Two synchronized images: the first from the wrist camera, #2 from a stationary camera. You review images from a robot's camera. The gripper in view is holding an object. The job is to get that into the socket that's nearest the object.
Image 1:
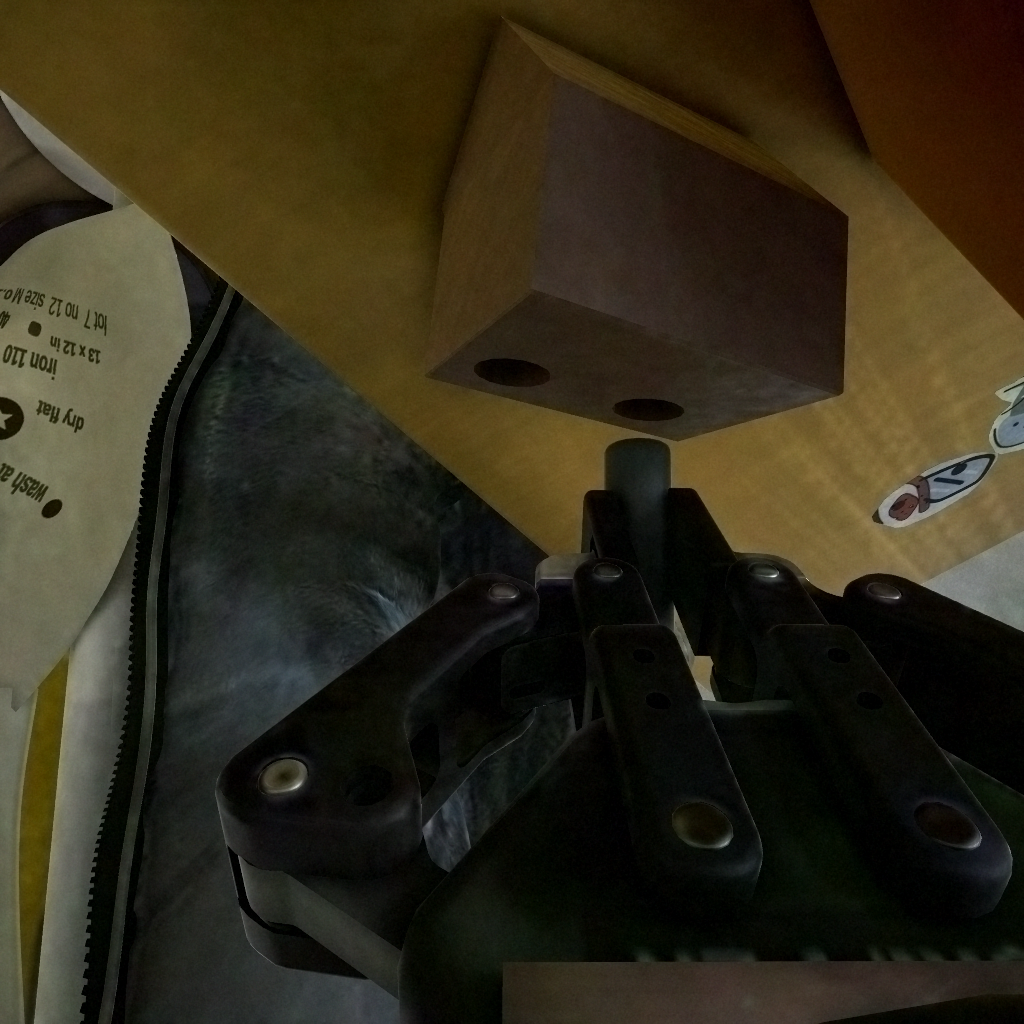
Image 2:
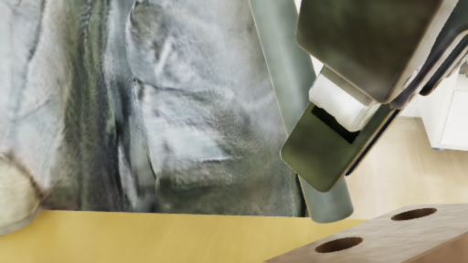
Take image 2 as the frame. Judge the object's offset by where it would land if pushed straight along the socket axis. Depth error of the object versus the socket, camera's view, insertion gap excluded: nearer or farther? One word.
farther

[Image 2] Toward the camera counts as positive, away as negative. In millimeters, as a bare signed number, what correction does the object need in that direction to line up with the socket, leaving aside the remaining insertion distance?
2

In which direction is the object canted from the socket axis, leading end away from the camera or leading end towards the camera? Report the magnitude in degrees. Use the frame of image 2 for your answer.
5.5 deg away

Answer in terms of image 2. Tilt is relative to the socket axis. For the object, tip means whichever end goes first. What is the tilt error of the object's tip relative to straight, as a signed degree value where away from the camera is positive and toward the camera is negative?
+5.5°

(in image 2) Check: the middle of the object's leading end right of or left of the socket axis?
Right

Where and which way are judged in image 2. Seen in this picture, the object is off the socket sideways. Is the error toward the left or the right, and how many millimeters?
Toward the right, 1 mm
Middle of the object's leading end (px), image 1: [637, 446]
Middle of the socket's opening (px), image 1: [647, 410]
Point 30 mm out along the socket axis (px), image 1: [638, 531]
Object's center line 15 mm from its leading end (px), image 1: [638, 506]
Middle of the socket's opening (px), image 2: [338, 244]
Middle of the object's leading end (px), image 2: [333, 217]
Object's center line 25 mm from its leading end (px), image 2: [314, 150]
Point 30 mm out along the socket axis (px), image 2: [313, 162]
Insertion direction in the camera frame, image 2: [0.27, 0.96, -0.11]
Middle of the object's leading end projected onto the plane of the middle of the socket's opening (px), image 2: [340, 242]
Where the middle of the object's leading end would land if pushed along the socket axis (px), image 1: [640, 409]
